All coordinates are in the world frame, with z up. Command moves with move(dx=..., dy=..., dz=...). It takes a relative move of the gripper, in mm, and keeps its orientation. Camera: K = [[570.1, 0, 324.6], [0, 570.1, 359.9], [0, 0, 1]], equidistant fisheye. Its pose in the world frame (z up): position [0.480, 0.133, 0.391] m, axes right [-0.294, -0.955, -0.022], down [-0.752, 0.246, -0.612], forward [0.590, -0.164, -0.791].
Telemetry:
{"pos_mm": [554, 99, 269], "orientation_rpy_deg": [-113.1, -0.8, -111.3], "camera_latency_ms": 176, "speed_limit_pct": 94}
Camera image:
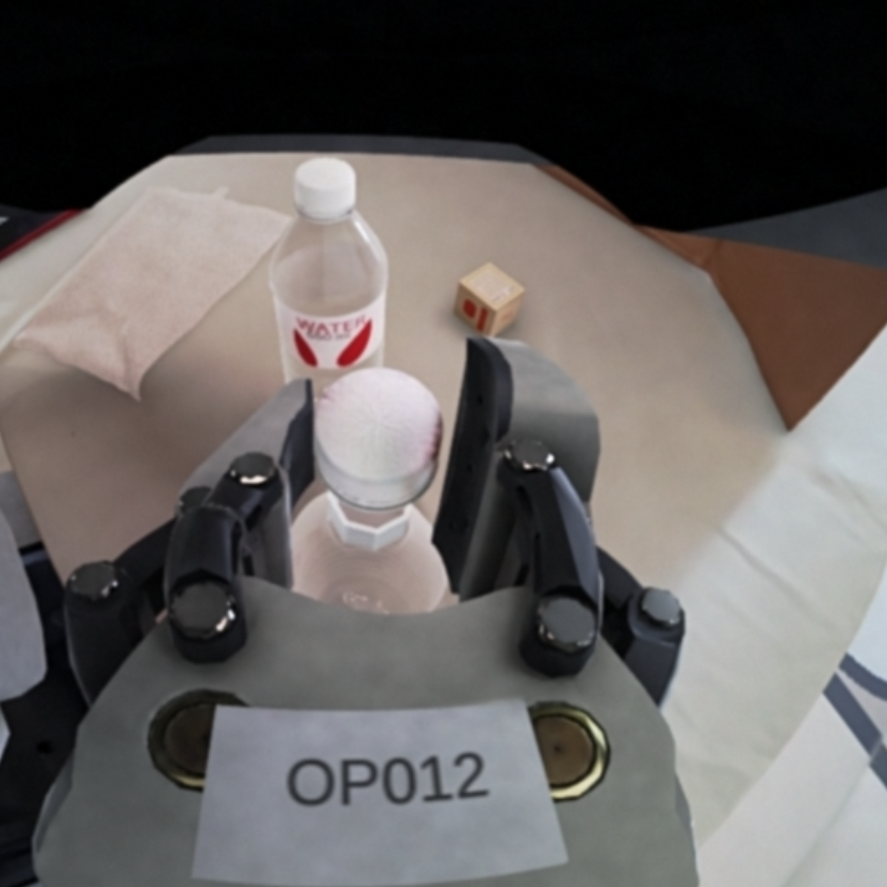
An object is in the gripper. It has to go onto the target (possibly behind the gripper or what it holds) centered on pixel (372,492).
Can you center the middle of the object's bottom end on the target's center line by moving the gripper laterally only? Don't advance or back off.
move(dx=1, dy=0, dz=0)
